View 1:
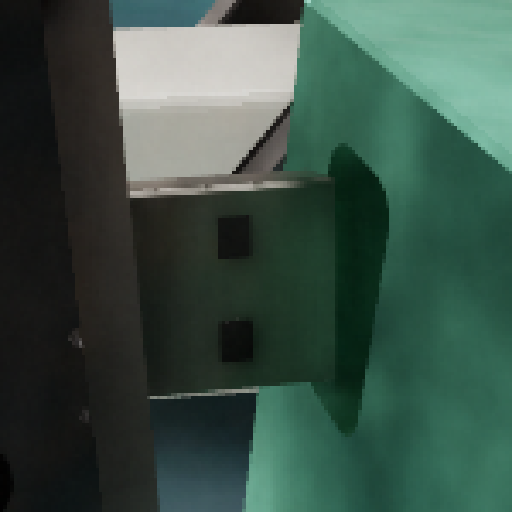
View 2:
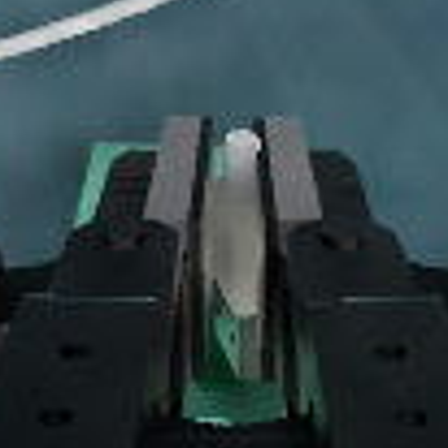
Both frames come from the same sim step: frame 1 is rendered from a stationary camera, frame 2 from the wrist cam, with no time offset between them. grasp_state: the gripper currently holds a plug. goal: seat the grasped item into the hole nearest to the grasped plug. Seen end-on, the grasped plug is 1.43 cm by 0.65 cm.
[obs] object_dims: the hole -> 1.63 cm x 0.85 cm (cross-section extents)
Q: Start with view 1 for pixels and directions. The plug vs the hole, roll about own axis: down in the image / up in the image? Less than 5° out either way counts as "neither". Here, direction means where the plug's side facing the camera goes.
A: Up
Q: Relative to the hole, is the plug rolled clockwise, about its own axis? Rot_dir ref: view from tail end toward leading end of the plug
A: No
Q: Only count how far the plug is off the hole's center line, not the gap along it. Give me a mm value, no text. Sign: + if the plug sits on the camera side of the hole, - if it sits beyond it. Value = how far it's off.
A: -3
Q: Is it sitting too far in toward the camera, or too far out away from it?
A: Too far out away from it
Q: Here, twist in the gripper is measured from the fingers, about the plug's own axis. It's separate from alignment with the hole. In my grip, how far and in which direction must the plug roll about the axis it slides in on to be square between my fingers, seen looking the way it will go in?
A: 17° clockwise
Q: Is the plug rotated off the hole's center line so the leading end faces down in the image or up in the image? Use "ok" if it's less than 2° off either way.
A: ok
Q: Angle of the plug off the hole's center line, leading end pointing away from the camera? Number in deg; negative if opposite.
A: 1
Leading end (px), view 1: (319, 273)
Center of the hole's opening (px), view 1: (343, 291)
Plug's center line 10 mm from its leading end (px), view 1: (155, 286)
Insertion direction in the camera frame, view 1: [0.99, -0.05, 0.13]
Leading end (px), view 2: (241, 352)
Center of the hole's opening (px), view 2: (221, 355)
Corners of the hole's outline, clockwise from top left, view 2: (194, 320), (250, 321), (251, 393), (190, 391)
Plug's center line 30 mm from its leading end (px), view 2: (241, 182)
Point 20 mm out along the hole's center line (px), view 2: (223, 247)
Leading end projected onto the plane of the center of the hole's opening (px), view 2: (241, 354)
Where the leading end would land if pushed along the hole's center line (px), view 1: (324, 273)
